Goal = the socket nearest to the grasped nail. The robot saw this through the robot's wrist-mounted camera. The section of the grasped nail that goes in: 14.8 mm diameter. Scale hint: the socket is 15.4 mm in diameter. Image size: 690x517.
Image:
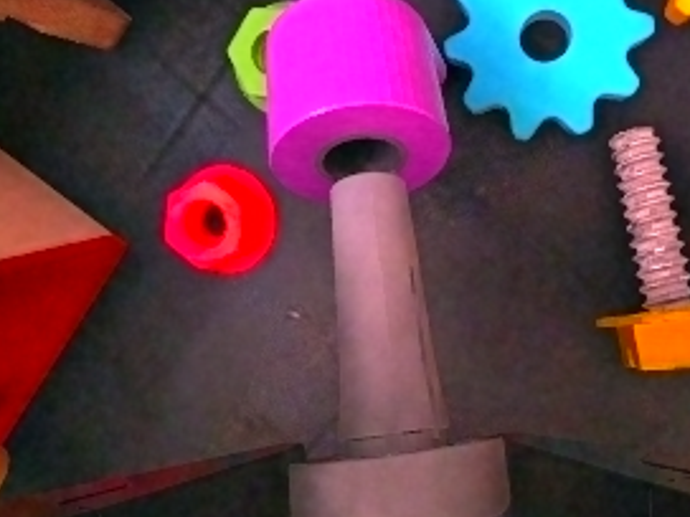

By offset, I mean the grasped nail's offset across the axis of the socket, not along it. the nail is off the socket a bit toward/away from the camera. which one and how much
toward, 1.8 mm

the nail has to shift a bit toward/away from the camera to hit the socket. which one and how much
away, 1.8 mm

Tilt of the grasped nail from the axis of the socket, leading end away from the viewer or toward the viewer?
toward

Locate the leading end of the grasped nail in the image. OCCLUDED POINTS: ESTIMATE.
(368, 188)

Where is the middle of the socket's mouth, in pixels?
(362, 161)

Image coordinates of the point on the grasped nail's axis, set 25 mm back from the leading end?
(382, 321)

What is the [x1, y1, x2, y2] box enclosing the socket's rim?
[322, 138, 400, 181]

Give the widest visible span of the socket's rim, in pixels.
79

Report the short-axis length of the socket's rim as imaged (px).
42

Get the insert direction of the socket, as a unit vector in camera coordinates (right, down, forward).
[-0.14, -0.88, 0.45]

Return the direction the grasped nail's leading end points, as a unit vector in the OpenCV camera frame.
[-0.12, -0.92, 0.37]

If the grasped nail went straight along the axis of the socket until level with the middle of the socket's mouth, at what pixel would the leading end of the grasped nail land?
(364, 155)

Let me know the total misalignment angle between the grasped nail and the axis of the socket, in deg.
5
